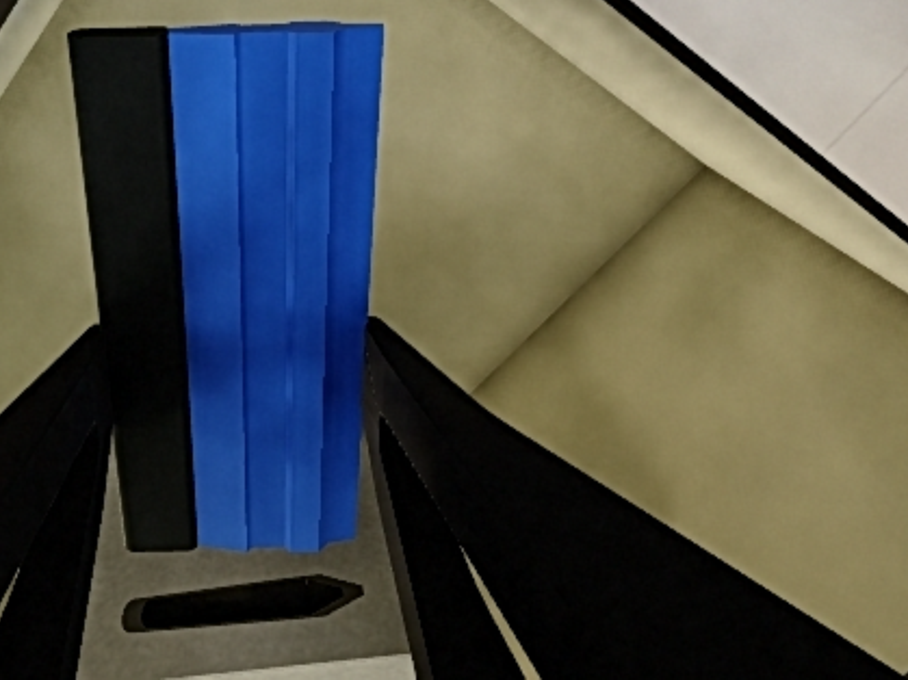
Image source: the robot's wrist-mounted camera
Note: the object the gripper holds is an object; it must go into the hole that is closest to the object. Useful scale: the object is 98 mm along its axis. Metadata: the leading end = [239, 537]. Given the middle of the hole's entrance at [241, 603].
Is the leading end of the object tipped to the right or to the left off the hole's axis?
left

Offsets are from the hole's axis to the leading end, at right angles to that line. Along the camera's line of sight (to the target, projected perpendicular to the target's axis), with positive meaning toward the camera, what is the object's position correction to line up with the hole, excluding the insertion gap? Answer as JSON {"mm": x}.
{"mm": -9.2}

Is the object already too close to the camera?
Yes

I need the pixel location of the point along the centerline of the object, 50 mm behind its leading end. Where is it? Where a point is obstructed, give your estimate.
[233, 318]

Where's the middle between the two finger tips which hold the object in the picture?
[235, 350]

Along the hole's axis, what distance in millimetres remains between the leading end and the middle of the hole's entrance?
32.6 mm

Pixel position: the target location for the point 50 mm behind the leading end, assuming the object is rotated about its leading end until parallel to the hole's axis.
[189, 322]
